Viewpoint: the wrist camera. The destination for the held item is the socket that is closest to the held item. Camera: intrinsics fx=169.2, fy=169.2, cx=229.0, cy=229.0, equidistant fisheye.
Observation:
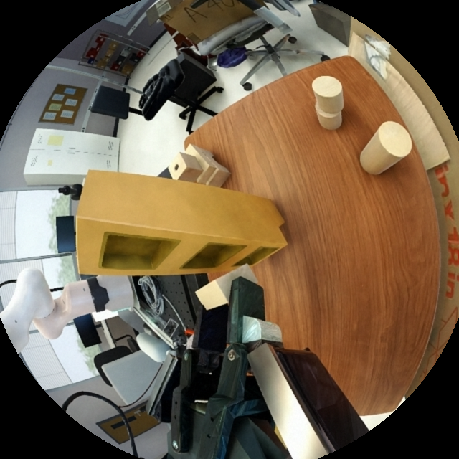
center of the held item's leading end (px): (220, 278)
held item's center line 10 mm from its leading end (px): (227, 291)
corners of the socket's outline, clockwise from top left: (180, 268), (209, 244), (245, 246), (215, 267)
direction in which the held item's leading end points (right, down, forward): [-0.49, -0.83, 0.26]
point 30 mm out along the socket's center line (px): (228, 299)
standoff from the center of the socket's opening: 15.0 mm
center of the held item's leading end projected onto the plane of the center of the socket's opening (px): (212, 258)
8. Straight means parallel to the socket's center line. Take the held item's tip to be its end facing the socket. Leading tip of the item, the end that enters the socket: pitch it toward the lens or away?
Away
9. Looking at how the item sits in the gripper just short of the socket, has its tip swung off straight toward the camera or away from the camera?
Its tip has swung 10° toward the camera.
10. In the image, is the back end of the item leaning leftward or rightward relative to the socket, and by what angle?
Rightward, 9°
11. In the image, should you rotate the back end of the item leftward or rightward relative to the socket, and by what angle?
Leftward, 9°
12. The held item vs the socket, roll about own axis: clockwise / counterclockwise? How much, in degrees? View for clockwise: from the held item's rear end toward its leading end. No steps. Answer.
counterclockwise, 11°
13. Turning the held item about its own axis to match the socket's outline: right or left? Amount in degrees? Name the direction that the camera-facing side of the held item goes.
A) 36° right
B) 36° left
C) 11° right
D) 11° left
C
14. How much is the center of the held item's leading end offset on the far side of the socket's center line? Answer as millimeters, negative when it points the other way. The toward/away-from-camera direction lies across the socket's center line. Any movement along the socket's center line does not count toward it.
0.3
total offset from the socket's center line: 0.3 mm
